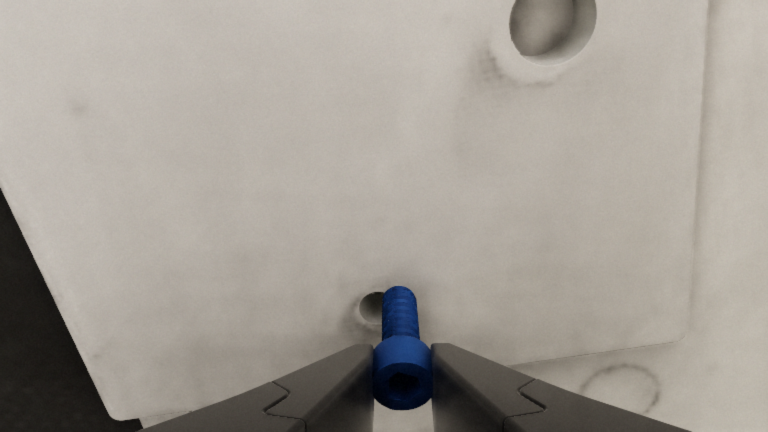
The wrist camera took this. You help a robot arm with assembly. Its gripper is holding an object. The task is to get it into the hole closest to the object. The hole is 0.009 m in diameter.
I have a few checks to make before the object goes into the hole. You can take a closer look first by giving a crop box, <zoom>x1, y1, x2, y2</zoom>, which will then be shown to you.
<zoom>300, 210, 490, 400</zoom>
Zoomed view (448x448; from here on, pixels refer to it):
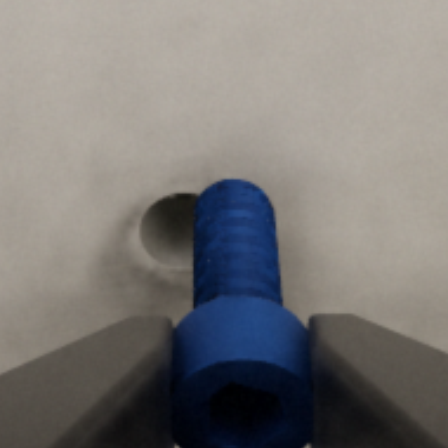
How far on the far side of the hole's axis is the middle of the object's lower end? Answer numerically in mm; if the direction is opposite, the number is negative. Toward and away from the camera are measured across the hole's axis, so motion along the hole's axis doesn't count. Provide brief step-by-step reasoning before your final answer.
Leading end at (233, 212), hole at (184, 232)
Gap along the axis ≈ 1.5 mm
Pushed straight in, it lands at (233, 204)
Its miss has a component of 26.2 px to the near side
Scale that way ≈ 8.38 px/mm
Offset = 26.2 / 8.38 = 3.1 mm
Answer: -3.1
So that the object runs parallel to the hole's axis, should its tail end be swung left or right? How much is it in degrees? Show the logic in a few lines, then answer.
Leading end at (233, 212)
20 mm back along its center line: (239, 350)
If it were straight, that would be at (242, 337)
The difference has a component of 3.1 px left
At about 11.56 px/mm, that's 3.1 / 11.56 = 0.3 mm
Its tail end leans asin(0.3 / 20) = 1° that way, so its leading end points right
Answer: 1° right
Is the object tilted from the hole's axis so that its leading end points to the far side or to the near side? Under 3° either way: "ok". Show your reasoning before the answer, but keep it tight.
Leading end at (233, 212)
20 mm back along its center line: (239, 350)
If it were straight, that would be at (242, 337)
The difference has a component of 13.2 px to the far side
At about 9.42 px/mm, that's 13.2 / 9.42 = 1.4 mm
Its tail end leans asin(1.4 / 20) = 4° that way, so its leading end points to the near side
Answer: near side
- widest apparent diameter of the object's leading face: 82 px
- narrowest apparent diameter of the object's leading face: 66 px
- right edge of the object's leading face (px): (275, 211)
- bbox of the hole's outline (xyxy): [141, 194, 227, 269]
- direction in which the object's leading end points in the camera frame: [0.00, -0.46, 0.89]
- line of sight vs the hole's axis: 33°
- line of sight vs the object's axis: 36°
